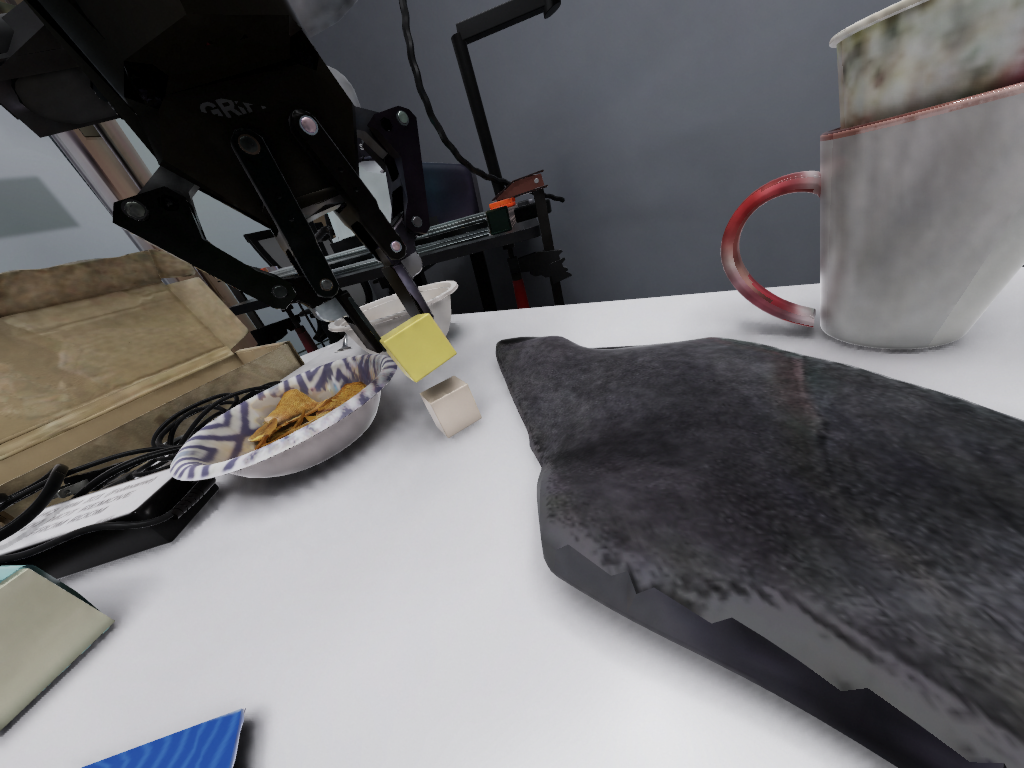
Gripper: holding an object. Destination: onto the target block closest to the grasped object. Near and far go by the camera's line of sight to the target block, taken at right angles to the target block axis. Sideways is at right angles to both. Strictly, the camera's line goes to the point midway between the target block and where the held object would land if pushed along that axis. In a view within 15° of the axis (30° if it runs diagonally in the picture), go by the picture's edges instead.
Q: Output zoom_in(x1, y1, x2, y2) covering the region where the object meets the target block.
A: zoom_in(350, 290, 500, 440)
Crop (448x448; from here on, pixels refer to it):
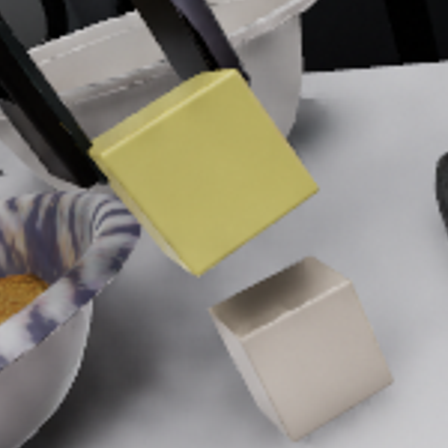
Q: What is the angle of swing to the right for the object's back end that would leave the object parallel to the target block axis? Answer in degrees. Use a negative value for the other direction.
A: +11
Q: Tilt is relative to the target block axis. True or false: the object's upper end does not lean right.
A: true
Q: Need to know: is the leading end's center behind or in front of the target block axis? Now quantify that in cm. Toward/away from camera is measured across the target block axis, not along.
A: 0.22 cm in front
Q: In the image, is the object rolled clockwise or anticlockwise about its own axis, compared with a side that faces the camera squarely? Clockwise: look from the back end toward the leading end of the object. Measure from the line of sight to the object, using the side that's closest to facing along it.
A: anticlockwise
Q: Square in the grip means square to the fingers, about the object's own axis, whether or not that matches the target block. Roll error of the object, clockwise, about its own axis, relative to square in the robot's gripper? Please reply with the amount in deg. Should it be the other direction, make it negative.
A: +6
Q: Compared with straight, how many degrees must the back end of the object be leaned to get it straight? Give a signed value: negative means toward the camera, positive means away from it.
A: -6°
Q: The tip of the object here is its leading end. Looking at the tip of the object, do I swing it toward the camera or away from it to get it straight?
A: Away
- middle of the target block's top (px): (277, 293)
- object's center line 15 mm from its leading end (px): (199, 164)
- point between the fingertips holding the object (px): (155, 134)
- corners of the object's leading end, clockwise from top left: (166, 257), (278, 180), (322, 190), (197, 279)
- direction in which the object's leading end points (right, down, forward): [0.46, 0.79, 0.41]
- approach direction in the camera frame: [0.26, 0.85, 0.47]
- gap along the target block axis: 1.83 cm
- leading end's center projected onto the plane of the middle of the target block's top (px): (273, 299)
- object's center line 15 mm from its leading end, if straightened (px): (213, 159)
